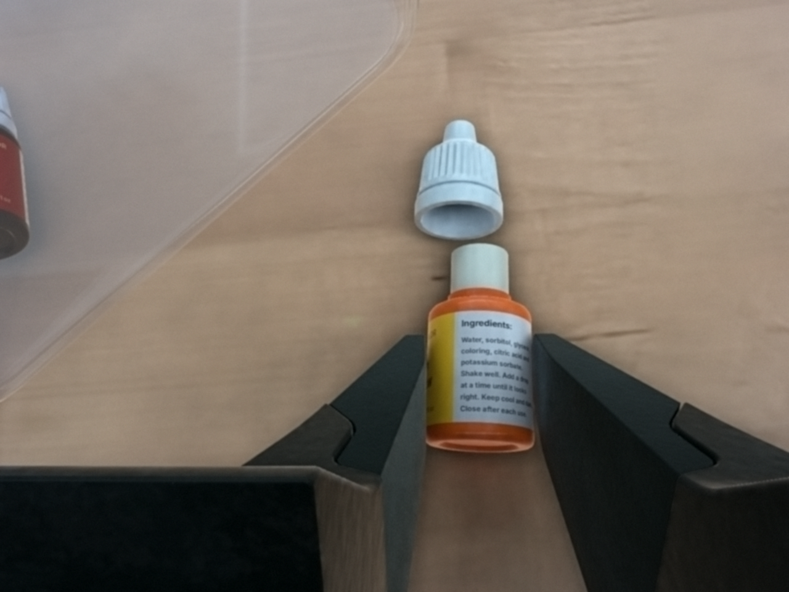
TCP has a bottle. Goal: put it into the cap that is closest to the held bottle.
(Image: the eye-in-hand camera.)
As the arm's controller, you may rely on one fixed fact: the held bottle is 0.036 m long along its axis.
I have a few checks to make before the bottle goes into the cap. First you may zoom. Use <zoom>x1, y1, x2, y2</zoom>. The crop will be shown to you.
<zoom>370, 170, 670, 470</zoom>
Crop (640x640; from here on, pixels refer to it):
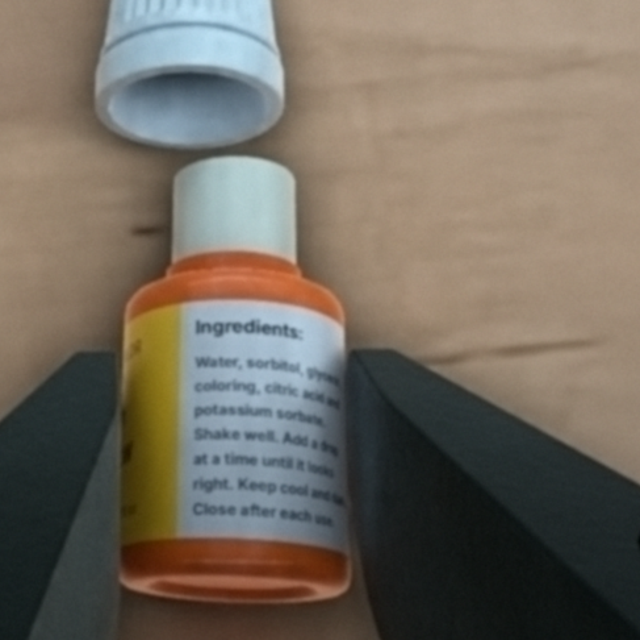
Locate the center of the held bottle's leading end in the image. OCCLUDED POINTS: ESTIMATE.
[233, 182]
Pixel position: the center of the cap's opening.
[188, 109]
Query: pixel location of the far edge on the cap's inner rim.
[189, 143]
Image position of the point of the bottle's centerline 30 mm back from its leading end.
[232, 515]
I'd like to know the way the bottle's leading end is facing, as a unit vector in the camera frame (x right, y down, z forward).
[0.05, -0.94, 0.35]
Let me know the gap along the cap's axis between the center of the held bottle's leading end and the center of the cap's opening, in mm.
6.5 mm
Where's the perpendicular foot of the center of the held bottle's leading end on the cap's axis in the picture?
[187, 175]
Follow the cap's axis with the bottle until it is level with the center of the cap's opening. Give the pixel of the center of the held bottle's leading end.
[234, 117]
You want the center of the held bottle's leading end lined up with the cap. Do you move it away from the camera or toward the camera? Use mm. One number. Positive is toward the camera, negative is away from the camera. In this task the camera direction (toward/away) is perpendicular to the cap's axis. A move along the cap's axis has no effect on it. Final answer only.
1.6
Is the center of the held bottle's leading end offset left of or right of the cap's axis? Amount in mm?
right, 4.2 mm
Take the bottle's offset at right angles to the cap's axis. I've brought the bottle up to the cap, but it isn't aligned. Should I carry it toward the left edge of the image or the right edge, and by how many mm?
The left edge, 4.2 mm
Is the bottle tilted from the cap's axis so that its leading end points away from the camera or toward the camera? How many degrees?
away, 1°
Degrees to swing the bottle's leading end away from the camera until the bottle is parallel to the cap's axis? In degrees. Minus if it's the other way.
-1
